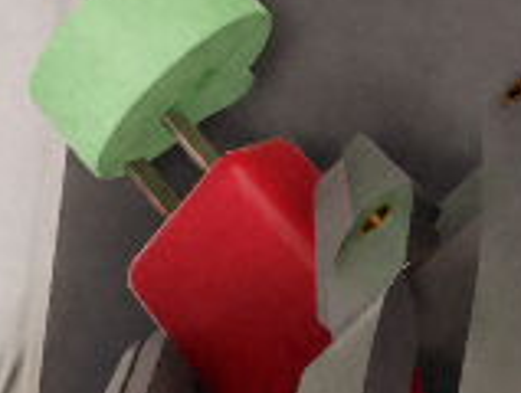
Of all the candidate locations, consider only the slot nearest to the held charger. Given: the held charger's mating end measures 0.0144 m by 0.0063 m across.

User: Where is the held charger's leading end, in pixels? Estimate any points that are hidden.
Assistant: (151, 138)
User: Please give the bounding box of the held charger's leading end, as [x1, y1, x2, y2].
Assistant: [120, 109, 181, 167]
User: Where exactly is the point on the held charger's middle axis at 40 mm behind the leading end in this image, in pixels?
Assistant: (299, 311)
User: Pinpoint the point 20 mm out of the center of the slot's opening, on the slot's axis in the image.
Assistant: (260, 176)
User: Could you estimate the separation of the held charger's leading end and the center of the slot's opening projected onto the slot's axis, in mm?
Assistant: 2 mm
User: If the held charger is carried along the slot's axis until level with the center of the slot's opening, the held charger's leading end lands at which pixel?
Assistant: (144, 131)
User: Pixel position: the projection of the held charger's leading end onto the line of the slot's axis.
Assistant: (192, 105)
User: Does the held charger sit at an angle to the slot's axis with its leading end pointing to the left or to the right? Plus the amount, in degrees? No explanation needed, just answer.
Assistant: Right, 1.5 degrees
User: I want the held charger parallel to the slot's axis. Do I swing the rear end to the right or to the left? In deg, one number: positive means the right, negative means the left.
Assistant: 1.5
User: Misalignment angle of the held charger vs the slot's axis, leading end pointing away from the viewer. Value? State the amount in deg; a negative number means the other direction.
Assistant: 3.8
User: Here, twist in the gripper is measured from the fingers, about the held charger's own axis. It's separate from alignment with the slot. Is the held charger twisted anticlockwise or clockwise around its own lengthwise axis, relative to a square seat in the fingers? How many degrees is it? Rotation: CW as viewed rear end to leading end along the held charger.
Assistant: Anticlockwise, 15.5 degrees
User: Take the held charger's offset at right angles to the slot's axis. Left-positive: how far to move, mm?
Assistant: -10 mm
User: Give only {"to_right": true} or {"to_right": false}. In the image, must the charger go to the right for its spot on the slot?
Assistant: {"to_right": true}
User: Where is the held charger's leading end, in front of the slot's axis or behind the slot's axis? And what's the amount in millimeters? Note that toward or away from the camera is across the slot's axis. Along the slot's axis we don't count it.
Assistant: Hard to tell from this view: probably between 8 mm in front and 2 mm behind. I'd look again from closer, or from another side.
